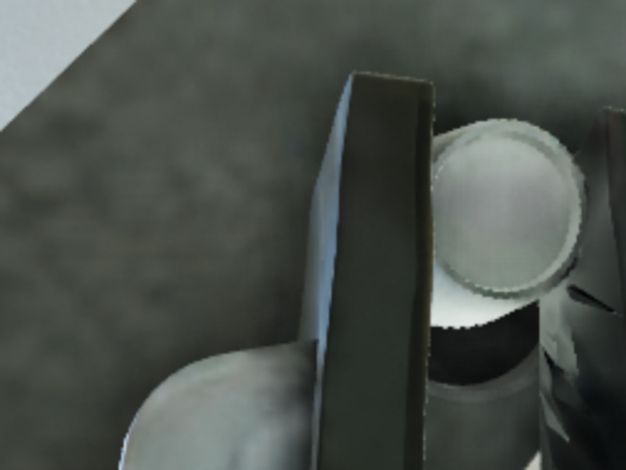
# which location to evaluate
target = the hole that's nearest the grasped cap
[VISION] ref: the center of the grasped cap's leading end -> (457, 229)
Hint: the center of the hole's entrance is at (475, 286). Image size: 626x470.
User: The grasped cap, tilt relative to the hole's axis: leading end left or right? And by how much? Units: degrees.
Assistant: Left, 7.1 deg

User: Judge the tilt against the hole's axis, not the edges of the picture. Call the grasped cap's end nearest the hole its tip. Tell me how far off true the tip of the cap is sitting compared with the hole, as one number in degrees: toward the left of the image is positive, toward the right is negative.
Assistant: 7.1°

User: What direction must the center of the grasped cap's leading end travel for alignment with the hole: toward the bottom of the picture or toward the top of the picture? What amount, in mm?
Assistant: Down, 5.5 mm

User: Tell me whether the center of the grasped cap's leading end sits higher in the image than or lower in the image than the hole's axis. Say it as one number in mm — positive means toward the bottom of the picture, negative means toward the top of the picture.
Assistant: -5.5

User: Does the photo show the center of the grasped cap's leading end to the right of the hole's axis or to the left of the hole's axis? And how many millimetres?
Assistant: Left, 2.0 mm

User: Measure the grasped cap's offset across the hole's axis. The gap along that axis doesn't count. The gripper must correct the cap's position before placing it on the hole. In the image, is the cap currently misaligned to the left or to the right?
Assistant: To the left

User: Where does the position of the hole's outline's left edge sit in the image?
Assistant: (374, 286)

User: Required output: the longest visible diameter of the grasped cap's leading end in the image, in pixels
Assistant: 195 px

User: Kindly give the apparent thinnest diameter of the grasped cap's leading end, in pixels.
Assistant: 185 px

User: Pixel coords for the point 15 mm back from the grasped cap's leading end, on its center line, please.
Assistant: (492, 217)

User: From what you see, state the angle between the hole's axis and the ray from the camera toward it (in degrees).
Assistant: 5.9 deg

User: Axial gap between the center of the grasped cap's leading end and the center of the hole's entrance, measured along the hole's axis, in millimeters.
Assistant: Can't tell exactly from nearly end-on: probably 0 to 5 mm. A look from the side would settle it.

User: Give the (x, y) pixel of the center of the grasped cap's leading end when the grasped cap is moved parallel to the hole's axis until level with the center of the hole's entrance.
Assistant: (456, 230)

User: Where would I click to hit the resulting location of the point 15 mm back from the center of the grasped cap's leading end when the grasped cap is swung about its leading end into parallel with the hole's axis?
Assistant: (471, 216)
